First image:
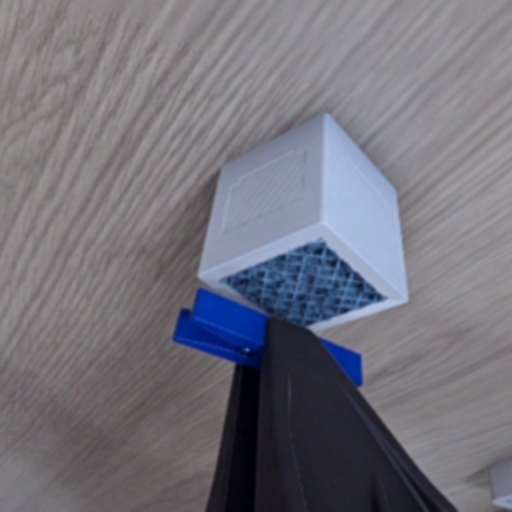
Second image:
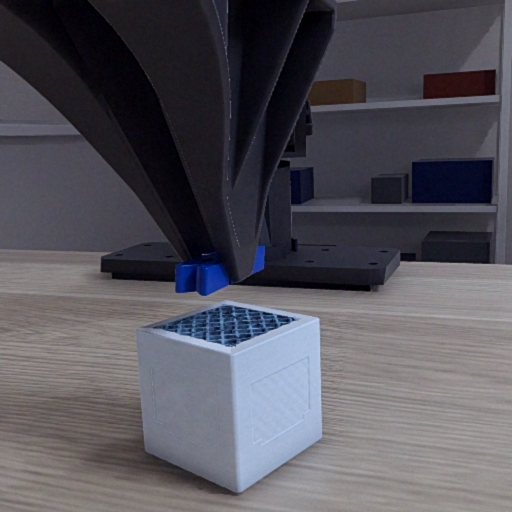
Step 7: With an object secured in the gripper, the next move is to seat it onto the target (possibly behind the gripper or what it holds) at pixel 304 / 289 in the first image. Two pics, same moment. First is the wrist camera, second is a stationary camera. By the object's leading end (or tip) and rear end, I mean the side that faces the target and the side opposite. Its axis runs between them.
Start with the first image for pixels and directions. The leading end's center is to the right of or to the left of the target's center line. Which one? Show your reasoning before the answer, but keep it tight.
Leading end at [275, 330], target at [304, 289]
Gap along the axis ≈ 11.6 mm
Pushed straight on, it lands at [279, 287]
Its miss has a component of 25.0 px to the left
Scale that way ≈ 3.97 px/mm
Offset = 25.0 / 3.97 = 6.3 mm
Final answer: Left

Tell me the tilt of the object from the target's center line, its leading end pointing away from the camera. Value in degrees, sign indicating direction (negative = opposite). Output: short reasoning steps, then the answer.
If it were straight, the object would be seen about 62° from end-on
It's seen about 58° from end-on
Its rear end leans 62 - 58 = 4° nearer to the camera, so its leading end points further from the camera
Final answer: 4
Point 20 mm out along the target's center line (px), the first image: [300, 367]
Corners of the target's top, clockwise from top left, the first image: [193, 276], [324, 220], [411, 302], [289, 341]
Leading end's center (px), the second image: [223, 280]
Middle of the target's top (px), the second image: [228, 323]
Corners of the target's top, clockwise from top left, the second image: [132, 329], [225, 299], [321, 317], [231, 355]
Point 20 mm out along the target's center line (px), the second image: [224, 256]
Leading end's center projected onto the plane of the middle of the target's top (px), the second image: [225, 317]

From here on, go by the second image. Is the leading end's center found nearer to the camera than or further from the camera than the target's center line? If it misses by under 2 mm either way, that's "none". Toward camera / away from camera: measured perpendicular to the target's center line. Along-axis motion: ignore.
Further

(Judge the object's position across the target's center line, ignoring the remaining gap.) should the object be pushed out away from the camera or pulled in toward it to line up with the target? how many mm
pulled in toward the camera, 6.3 mm
